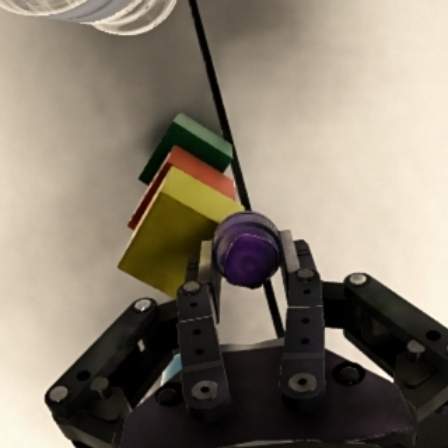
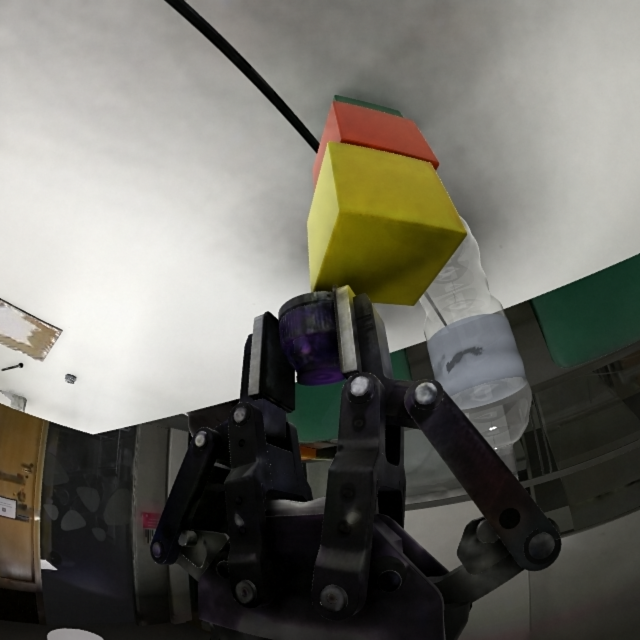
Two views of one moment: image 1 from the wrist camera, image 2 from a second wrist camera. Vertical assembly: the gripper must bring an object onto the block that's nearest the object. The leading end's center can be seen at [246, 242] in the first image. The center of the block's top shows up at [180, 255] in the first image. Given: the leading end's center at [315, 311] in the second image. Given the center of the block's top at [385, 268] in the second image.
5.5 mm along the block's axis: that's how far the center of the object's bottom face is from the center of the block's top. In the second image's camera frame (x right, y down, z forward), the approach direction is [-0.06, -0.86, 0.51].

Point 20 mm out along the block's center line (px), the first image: [176, 274]
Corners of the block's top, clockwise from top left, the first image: [160, 190], [249, 240], [199, 312], [115, 268]
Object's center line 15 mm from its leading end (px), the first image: [247, 253]
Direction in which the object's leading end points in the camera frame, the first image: [-0.02, -0.16, 0.99]
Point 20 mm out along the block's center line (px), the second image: [395, 311]
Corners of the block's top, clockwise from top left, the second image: [339, 210], [469, 233], [414, 307], [310, 299]
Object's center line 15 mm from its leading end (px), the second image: [319, 344]
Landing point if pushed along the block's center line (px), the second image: [315, 300]
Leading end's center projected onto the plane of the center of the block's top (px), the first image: [246, 237]
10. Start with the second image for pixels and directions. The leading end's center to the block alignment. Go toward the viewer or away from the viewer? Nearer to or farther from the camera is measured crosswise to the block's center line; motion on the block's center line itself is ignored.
Toward
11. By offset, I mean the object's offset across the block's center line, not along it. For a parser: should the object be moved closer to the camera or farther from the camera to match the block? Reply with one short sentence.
It should be moved closer to the camera.
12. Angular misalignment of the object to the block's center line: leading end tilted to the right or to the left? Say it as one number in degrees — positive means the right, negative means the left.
-2
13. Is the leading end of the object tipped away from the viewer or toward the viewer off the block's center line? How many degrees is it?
4 deg toward
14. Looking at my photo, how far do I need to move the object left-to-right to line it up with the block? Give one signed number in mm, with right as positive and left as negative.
+30 mm
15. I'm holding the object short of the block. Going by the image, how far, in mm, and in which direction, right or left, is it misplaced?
30 mm, left
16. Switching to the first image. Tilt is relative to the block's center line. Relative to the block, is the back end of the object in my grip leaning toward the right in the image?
No
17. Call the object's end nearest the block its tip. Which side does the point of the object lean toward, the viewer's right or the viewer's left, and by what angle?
The viewer's right, 2°
